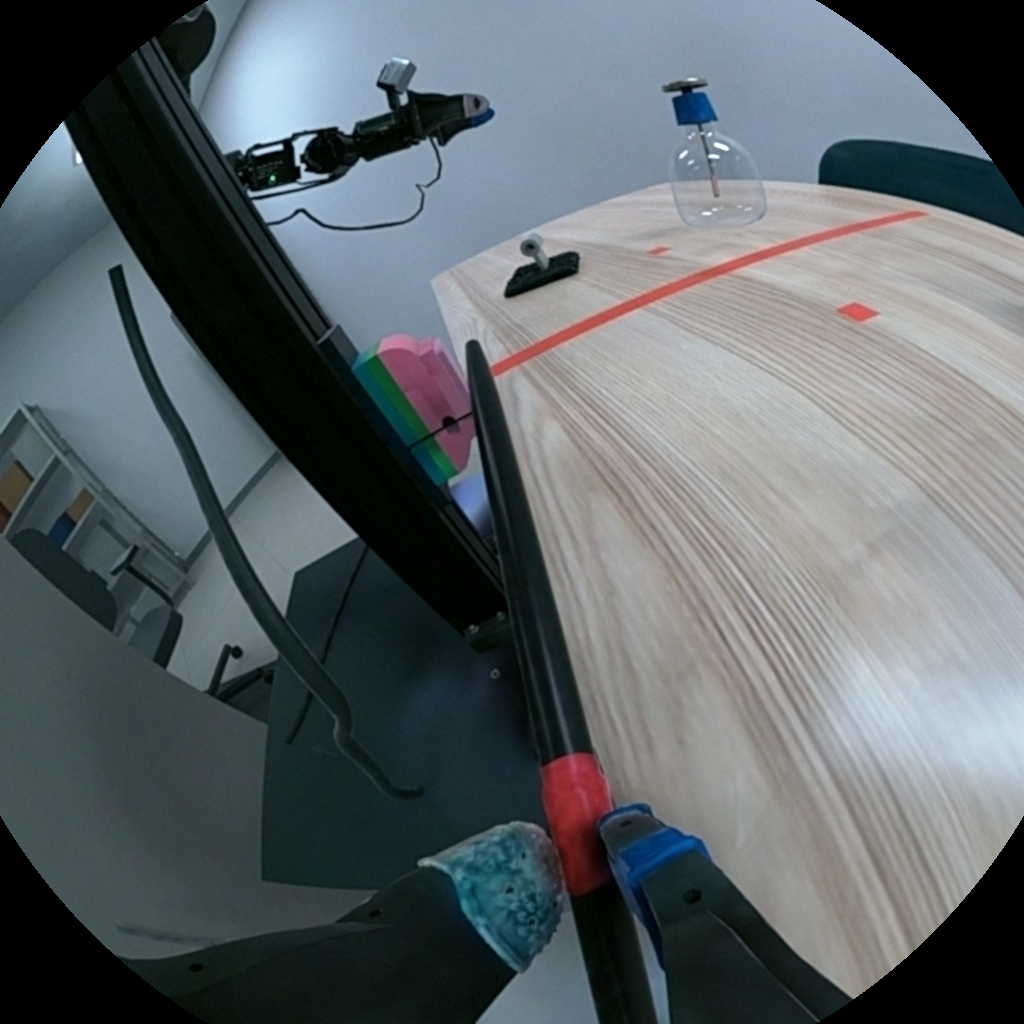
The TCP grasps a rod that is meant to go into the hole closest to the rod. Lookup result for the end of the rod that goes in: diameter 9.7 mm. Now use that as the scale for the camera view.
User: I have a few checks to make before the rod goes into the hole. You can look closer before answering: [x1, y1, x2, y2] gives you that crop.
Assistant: [400, 160, 610, 370]
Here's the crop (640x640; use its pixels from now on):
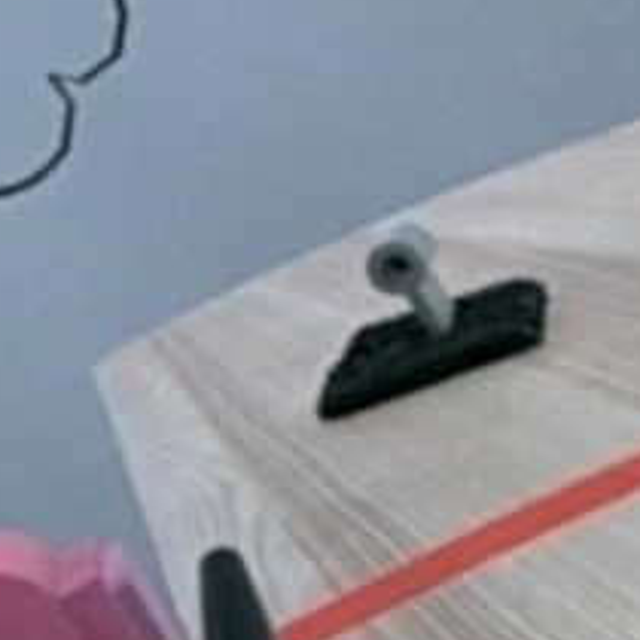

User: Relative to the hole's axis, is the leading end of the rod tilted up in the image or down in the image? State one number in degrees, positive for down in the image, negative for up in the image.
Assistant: -1

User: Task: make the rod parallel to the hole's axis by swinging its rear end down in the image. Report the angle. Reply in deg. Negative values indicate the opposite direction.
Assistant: -1

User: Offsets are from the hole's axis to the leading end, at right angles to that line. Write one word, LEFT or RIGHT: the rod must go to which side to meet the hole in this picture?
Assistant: LEFT

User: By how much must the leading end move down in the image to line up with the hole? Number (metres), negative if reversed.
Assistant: 0.0063

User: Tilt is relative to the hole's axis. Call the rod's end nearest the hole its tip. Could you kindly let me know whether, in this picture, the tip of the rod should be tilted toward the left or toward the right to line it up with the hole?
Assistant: The tip should be tilted toward the right.
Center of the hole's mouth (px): (395, 269)
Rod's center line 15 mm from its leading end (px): (230, 605)
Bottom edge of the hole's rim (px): (394, 284)
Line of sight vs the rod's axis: 27 degrees
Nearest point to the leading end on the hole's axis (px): (196, 594)
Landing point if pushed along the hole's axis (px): (408, 251)
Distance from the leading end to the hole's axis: 0.0076 m
